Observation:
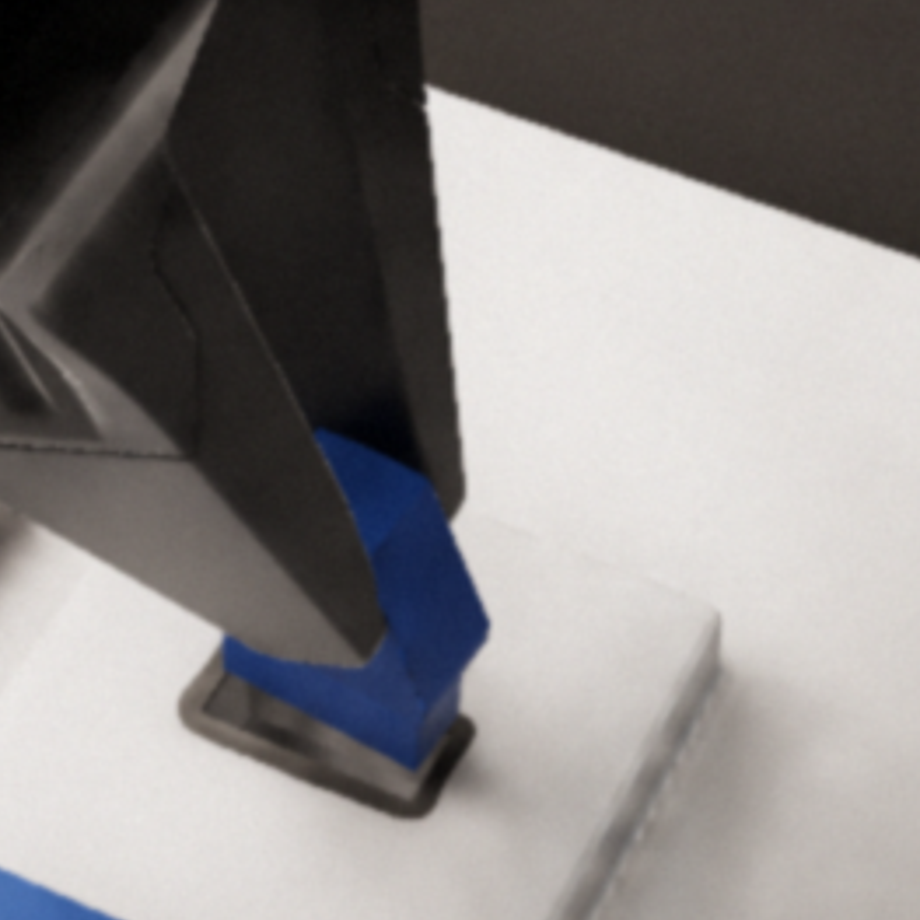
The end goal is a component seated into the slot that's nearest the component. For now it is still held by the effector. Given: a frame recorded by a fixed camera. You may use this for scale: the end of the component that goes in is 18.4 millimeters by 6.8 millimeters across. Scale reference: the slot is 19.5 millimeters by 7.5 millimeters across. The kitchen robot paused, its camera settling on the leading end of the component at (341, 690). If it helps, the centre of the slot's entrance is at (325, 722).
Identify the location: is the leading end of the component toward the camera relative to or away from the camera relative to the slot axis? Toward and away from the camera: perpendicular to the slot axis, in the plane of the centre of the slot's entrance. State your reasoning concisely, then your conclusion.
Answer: Lower end at (341, 690), slot at (325, 722)
Gap along the axis ≈ 2.4 mm
Pushed straight in, it lands at (342, 706)
Its miss has a component of 14.2 px away from the camera
Scale that way ≈ 10.32 px/mm
Offset = 14.2 / 10.32 = 1.4 mm
So: away
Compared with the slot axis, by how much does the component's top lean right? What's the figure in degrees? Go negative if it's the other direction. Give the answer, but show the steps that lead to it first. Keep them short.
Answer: Lower end at (341, 690)
10 mm back along its center line: (341, 619)
If it were straight, that would be at (336, 618)
The difference has a component of 5.5 px right
At about 12.79 px/mm, that's 5.5 / 12.79 = 0.4 mm
Its top leans asin(0.4 / 10) = 2° that way, so its lower end points left
So: +2
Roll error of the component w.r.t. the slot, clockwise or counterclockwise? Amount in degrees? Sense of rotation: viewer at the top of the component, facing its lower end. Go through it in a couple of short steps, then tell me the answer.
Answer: Across its lower end, its midline runs from (245, 639) to (438, 742)
Matched to the slot, that would run from (240, 646) to (442, 735)
So it's rolled about 5° clockwise
So: clockwise, 5°
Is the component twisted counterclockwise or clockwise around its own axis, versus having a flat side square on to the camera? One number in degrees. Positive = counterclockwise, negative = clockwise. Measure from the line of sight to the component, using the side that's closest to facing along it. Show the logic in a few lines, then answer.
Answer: Across its lower end, its midline runs from (245, 639) to (438, 742)
Square to the camera, that would run from (226, 689) to (455, 690)
So it's rolled about 32° clockwise
So: -32
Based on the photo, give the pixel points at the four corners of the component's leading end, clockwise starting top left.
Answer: (268, 610), (460, 711), (415, 772), (222, 668)
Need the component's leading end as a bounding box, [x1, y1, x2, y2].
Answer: [222, 610, 460, 772]
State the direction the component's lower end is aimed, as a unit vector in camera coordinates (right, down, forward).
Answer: [-0.05, 0.63, 0.77]
